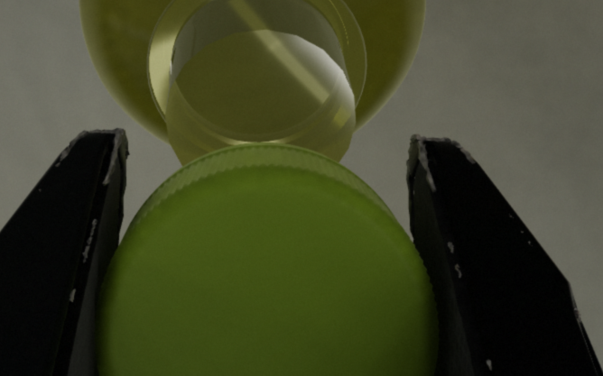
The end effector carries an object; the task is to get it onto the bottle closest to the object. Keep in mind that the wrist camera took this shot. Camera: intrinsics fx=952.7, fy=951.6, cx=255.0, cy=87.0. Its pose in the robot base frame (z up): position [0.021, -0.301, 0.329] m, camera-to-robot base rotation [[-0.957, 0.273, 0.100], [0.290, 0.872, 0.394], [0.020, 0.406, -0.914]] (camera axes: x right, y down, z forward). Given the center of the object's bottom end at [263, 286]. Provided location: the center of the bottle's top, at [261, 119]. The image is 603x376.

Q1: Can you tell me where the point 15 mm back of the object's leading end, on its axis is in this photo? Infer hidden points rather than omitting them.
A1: [266, 330]
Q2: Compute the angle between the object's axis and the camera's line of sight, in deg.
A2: 14 degrees
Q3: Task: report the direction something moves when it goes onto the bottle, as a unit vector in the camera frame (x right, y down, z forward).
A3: [-0.02, -0.41, 0.91]
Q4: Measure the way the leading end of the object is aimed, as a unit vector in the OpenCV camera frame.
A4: [-0.01, -0.04, 1.00]
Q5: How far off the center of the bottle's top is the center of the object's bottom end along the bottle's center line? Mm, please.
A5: 29.1 mm
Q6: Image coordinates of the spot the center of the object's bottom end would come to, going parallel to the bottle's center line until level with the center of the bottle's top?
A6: [257, 151]
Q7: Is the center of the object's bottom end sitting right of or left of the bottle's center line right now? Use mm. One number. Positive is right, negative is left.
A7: -0.7
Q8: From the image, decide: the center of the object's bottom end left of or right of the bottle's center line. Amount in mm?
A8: left, 0.7 mm
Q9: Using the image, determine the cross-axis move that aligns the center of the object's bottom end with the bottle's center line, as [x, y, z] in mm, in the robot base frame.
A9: [-1.8, -4.3, 0.0]
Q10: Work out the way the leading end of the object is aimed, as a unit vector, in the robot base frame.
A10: [0.10, 0.36, -0.93]
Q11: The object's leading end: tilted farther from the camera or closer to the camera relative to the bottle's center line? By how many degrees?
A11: farther, 22 degrees
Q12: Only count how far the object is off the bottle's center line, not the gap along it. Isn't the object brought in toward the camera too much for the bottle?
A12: No
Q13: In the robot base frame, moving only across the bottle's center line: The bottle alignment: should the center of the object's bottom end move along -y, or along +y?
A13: -y
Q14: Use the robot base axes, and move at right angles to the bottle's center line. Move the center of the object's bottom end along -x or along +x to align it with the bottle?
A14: -x
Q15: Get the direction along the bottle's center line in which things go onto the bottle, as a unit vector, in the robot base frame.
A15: [0.00, 0.00, -1.00]
